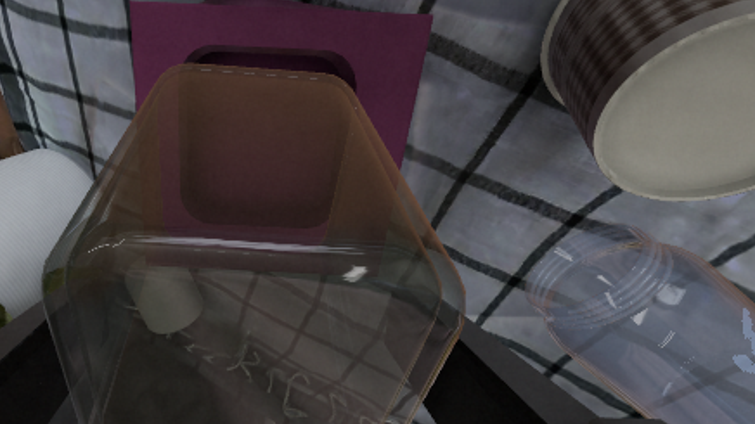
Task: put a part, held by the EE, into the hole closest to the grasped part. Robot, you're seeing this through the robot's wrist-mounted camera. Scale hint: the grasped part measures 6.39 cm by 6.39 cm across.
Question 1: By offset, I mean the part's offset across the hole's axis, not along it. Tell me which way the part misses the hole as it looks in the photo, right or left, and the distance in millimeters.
Left, 6 millimeters
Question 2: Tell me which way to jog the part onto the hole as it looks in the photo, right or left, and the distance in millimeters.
Right, 6 millimeters
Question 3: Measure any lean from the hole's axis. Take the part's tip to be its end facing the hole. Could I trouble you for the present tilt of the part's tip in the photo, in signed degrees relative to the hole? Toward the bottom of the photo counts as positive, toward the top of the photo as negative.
-12°
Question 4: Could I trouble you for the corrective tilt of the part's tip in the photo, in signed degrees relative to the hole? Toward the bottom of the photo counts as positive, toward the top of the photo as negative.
+12°
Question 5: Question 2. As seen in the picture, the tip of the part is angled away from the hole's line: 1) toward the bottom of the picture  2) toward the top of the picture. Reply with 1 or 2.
2
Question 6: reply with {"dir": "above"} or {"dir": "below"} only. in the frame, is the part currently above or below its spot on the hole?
{"dir": "below"}
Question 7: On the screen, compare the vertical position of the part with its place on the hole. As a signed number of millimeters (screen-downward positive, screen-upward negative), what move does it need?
-6 mm
